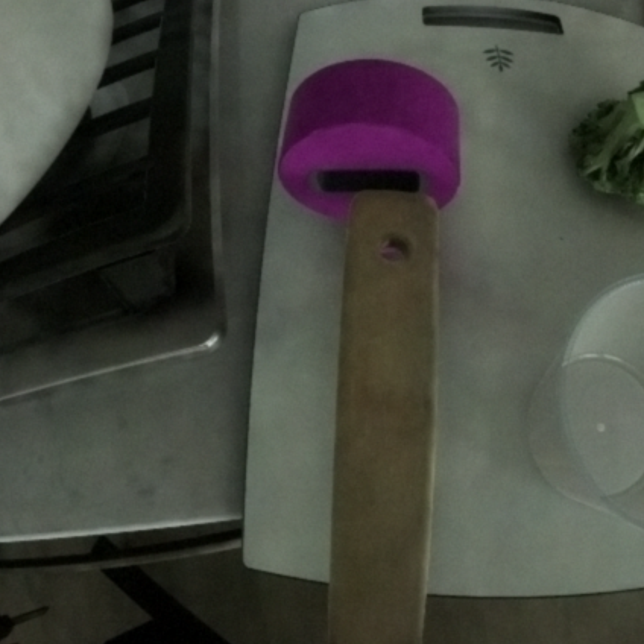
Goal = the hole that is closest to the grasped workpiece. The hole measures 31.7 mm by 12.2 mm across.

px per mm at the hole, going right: 3.3
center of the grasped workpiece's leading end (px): (394, 194)
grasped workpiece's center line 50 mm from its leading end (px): (388, 356)
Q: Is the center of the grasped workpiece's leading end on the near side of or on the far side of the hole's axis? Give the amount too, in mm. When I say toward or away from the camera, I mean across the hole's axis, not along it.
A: near side, 4.1 mm
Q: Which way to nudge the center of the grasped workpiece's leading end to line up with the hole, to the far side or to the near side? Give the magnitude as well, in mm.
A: far side, 4.1 mm
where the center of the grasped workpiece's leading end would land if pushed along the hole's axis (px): (395, 176)
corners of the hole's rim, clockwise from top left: (314, 171), (420, 171), (420, 193), (321, 192)
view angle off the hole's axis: 56°
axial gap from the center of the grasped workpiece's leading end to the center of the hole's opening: 6.5 mm
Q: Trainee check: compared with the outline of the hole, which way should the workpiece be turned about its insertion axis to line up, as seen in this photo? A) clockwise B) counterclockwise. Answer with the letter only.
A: B
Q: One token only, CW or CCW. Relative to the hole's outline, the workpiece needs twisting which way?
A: CCW
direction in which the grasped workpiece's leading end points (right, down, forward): [0.05, -0.99, 0.13]
